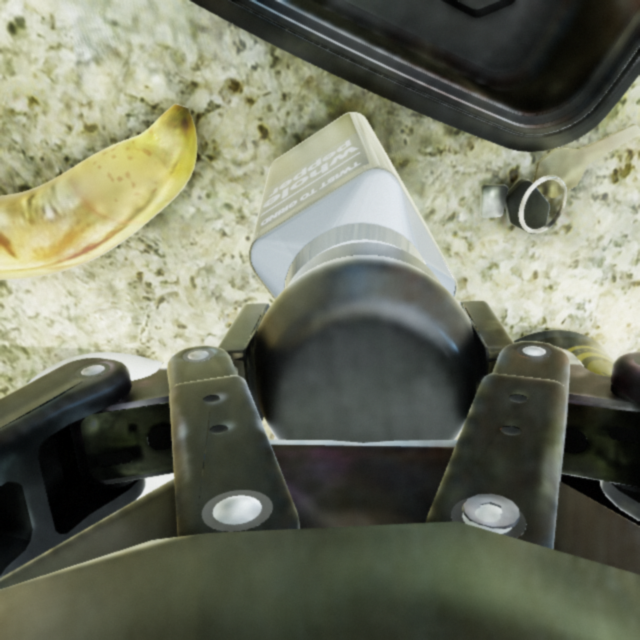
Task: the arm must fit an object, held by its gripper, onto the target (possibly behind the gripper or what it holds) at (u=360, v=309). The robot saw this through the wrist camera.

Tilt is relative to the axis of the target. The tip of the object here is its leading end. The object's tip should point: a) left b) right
a
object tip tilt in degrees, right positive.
4
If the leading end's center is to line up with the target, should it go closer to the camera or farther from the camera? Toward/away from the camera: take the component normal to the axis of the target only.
Closer
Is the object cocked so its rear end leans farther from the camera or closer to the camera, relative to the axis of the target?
Closer
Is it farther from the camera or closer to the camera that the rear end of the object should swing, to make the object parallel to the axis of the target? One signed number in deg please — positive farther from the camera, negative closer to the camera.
+6
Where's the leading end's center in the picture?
[364, 324]
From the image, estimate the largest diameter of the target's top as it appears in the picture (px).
149
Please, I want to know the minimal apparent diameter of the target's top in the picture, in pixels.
132
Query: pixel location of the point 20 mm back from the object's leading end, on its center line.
[364, 356]
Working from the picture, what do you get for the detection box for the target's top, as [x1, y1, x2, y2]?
[286, 239, 434, 373]
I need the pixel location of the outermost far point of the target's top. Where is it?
[371, 372]
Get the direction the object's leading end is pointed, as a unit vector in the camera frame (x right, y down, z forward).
[0.06, -0.38, 0.92]
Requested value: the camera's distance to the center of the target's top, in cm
16.9 cm
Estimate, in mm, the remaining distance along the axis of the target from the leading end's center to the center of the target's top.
6 mm
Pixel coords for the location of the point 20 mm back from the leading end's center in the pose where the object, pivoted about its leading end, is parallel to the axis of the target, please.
[370, 362]
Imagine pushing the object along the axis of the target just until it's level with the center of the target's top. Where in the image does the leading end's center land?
[362, 315]
